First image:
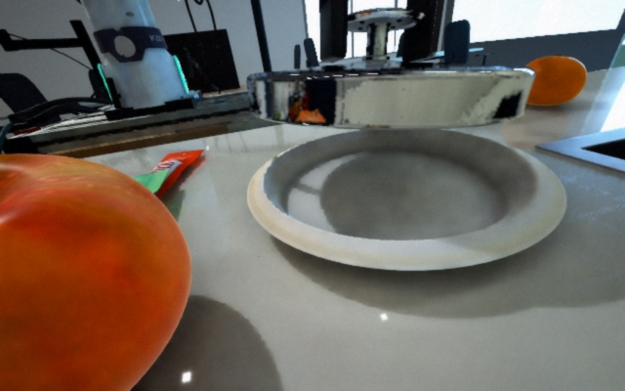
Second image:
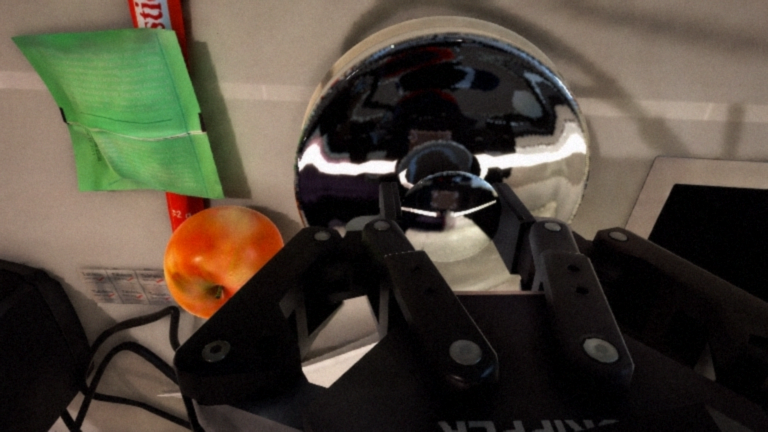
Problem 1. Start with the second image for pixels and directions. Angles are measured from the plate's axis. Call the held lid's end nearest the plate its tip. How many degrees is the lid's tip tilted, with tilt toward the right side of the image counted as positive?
-6°

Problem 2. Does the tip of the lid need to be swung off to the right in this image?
Yes.

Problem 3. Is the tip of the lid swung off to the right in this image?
No.

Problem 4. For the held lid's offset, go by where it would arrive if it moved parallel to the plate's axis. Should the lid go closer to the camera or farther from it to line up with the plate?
Farther

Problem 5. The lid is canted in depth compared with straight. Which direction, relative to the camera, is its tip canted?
Away from the camera
